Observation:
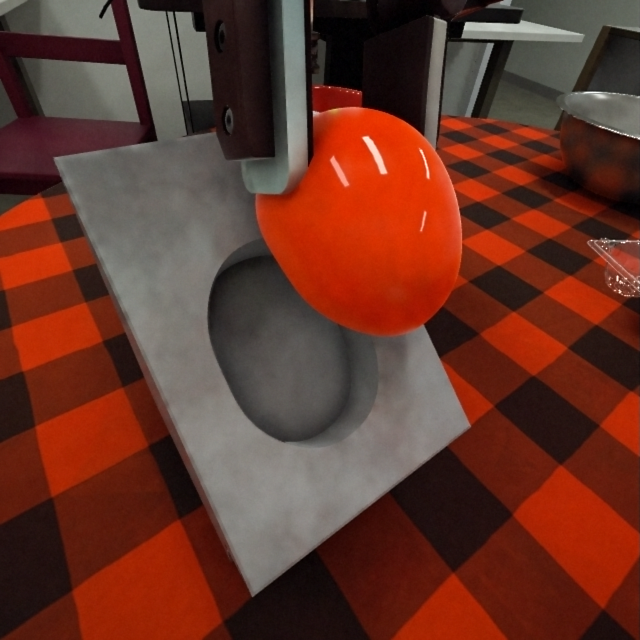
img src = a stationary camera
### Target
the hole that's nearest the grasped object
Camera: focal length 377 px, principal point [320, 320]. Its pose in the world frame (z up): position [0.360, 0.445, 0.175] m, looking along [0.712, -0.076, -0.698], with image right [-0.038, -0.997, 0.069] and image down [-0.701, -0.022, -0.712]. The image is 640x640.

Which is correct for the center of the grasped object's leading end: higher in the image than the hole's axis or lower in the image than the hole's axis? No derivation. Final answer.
higher

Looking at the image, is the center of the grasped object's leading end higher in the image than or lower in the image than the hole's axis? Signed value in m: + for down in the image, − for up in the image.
-0.026

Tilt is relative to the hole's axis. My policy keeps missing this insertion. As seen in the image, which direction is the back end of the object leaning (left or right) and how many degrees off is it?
Left, 7 degrees

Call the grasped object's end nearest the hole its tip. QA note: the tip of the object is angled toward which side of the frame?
Right

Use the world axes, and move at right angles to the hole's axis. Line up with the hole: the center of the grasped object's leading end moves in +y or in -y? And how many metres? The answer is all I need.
+y, 0.007 m

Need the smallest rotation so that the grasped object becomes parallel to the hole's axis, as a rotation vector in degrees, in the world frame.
[8, -11, 1]

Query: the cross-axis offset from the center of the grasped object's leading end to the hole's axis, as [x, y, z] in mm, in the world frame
[-23.0, 7.0, -12.1]

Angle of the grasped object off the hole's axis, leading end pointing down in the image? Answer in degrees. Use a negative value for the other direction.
12

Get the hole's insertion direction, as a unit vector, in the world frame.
[0.52, 0.33, -0.79]
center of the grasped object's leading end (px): [348, 236]
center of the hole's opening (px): [298, 339]
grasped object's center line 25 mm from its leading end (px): [389, 165]
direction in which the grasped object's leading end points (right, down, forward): [-0.27, 0.40, 0.88]
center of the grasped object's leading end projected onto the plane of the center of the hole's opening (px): [323, 257]
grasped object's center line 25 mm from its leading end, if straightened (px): [405, 188]
